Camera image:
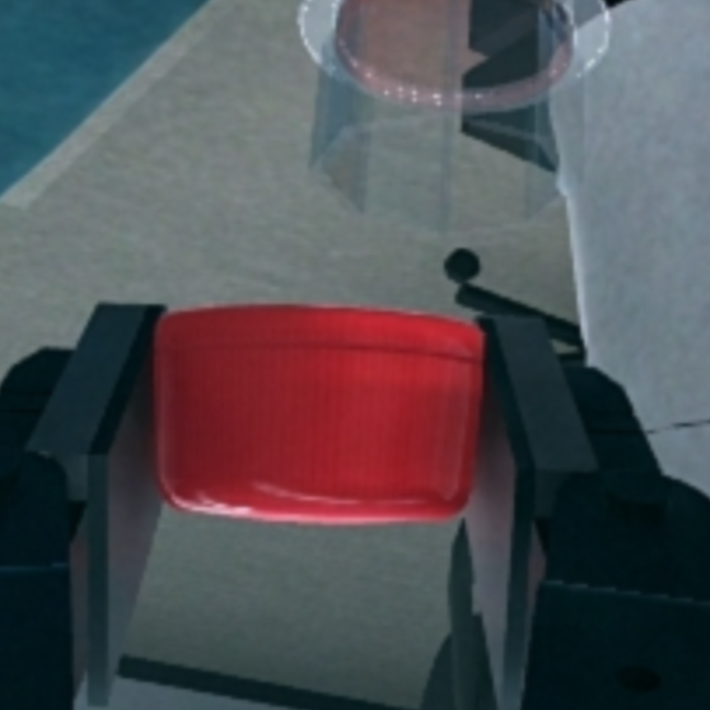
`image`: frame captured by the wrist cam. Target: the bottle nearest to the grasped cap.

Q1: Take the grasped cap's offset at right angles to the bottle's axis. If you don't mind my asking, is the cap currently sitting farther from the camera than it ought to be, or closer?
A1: farther

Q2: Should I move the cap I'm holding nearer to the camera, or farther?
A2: I should move it nearer.

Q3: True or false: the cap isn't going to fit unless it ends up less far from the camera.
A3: True

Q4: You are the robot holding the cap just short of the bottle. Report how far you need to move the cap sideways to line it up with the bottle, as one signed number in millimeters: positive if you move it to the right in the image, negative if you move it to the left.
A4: +11 mm

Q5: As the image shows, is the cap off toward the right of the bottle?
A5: No

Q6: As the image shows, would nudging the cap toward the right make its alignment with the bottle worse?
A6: No

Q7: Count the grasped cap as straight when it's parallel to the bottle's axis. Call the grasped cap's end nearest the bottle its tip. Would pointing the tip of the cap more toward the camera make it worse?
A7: Yes

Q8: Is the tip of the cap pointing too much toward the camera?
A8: Yes

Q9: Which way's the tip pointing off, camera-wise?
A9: Toward the camera.

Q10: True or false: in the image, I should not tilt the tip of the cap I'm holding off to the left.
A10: True

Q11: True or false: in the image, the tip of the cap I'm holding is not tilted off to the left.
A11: False

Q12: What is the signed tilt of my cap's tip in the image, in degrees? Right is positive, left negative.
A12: -3°
